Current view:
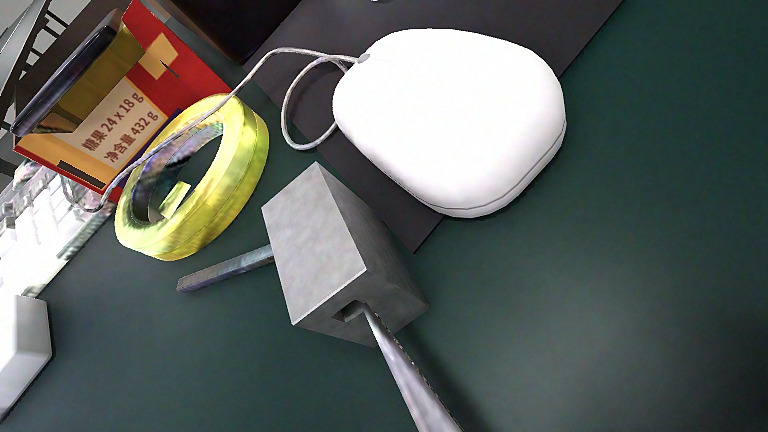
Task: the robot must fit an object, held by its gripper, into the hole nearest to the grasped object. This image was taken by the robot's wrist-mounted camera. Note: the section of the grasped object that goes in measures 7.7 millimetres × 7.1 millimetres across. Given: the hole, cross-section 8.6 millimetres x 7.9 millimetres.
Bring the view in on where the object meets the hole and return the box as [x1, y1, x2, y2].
[290, 230, 450, 390]
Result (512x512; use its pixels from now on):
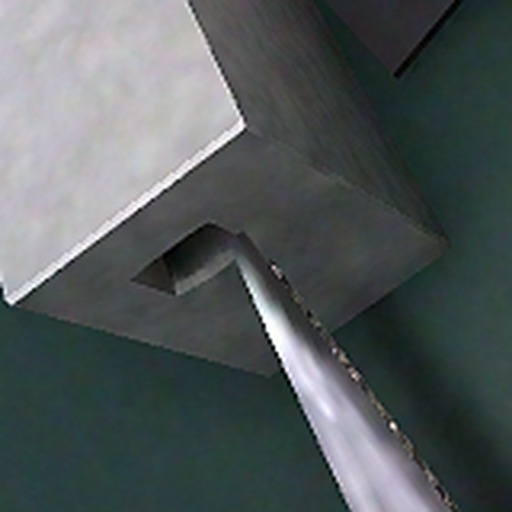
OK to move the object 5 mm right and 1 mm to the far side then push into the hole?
Not yet. That move goes the wrong way. Swing the object's rear end 6° left and 6° to the far side, pivoting on its leading end. Roll it 12° counterclockwise, as seen from its rear end. Shift the object 5 mm left and 1 mm to the far side. Then guide it straight in.
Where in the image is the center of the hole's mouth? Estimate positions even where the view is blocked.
(194, 261)
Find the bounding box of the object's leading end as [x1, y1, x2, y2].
[226, 229, 276, 274]
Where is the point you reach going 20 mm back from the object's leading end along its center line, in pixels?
(374, 458)
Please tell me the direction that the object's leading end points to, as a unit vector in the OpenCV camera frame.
[-0.47, -0.56, 0.68]
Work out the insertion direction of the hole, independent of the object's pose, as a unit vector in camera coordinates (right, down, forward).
[-0.39, -0.67, 0.63]
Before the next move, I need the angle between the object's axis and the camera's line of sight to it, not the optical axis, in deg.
58°
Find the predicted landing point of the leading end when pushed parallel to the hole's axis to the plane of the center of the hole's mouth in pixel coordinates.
(244, 234)
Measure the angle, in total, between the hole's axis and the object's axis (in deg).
8°
